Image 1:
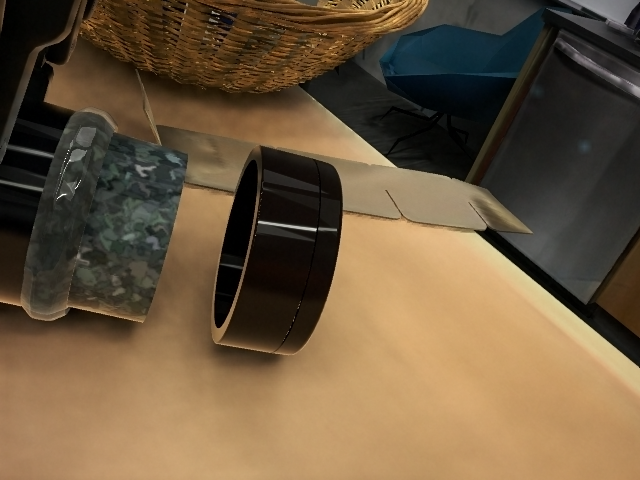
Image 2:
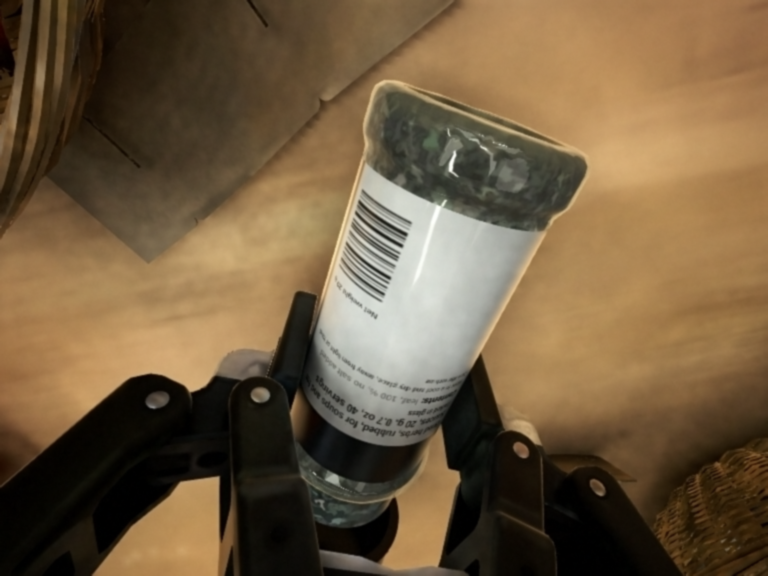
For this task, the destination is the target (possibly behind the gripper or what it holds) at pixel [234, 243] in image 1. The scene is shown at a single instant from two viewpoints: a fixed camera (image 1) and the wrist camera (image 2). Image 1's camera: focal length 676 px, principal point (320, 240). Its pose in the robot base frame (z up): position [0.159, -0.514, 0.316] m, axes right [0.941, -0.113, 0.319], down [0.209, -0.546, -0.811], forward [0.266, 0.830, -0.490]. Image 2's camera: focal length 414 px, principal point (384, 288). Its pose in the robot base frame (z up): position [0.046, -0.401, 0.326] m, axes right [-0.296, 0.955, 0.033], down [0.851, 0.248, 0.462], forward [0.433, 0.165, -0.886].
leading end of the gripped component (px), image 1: (164, 237)
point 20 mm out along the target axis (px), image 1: (153, 226)
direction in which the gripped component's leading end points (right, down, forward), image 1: [0.93, 0.25, 0.28]
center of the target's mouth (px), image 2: (335, 501)
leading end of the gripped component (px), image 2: (339, 468)
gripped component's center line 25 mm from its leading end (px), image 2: (359, 419)
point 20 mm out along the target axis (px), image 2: (349, 465)
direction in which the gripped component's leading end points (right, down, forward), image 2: [-0.31, 0.83, 0.47]
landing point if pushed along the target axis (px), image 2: (327, 498)
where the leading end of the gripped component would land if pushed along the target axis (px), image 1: (234, 251)

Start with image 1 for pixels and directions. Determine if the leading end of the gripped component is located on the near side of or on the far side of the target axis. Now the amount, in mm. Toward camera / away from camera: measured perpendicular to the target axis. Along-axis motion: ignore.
2.0 mm to the near side

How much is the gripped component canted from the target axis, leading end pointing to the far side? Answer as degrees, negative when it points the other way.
1

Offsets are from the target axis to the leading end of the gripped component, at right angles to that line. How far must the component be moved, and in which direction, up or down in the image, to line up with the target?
2.0 mm up

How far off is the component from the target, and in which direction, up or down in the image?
2.0 mm down

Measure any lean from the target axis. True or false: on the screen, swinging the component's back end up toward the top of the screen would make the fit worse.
True

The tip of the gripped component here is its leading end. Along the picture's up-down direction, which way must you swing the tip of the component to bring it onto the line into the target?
Upward

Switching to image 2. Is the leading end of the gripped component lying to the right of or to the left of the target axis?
left

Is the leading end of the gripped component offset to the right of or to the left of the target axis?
left
